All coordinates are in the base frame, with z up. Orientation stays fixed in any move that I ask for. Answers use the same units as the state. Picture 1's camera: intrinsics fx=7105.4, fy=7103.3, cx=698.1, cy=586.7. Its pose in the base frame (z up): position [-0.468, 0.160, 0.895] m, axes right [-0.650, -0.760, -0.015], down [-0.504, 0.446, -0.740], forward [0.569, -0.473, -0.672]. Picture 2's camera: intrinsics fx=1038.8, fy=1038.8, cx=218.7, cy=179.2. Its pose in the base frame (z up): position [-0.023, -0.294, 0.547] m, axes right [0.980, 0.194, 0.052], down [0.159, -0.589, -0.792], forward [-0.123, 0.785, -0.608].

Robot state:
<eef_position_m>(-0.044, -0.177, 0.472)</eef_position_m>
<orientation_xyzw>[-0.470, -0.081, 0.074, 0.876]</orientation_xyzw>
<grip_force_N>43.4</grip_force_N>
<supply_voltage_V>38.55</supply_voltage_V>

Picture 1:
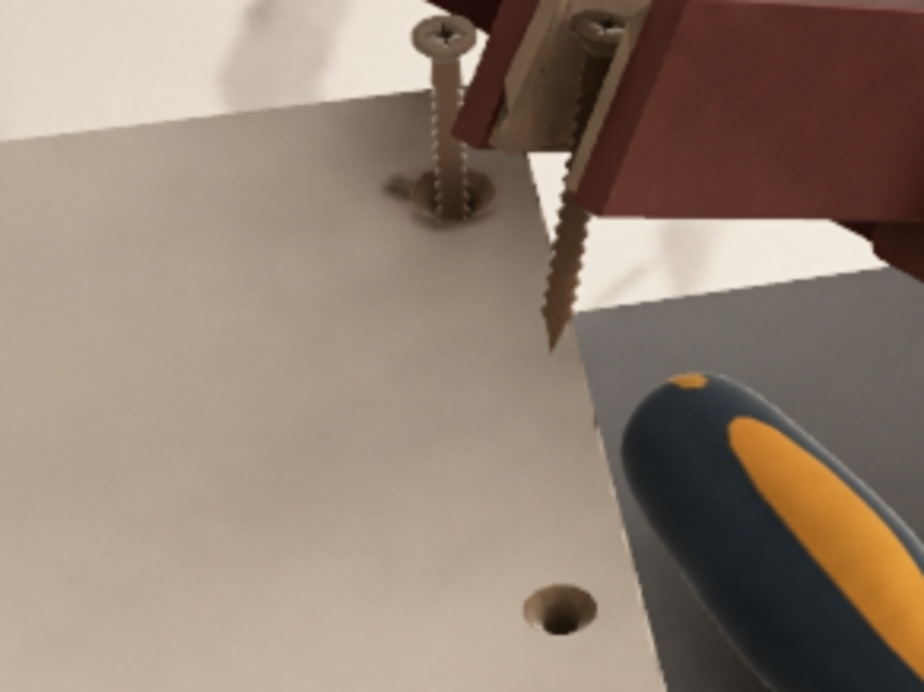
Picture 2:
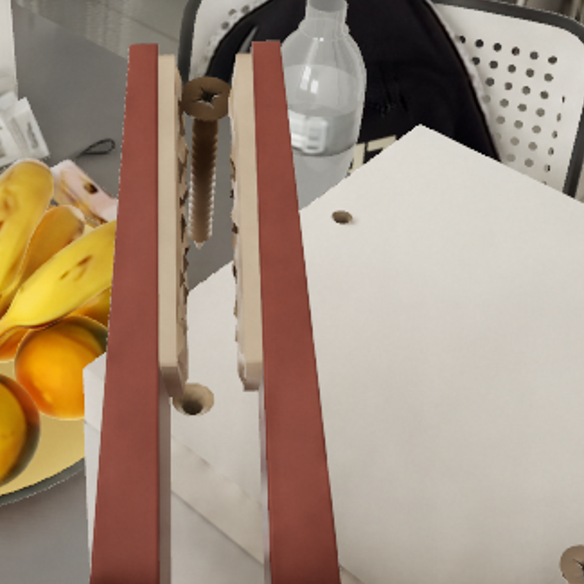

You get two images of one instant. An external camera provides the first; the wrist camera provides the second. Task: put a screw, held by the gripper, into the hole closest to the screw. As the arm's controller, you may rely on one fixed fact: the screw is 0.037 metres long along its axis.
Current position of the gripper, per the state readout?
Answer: (-0.044, -0.177, 0.472)
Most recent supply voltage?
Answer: 38.55 V
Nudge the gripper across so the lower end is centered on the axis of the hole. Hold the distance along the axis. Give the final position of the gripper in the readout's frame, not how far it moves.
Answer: (-0.044, -0.177, 0.472)
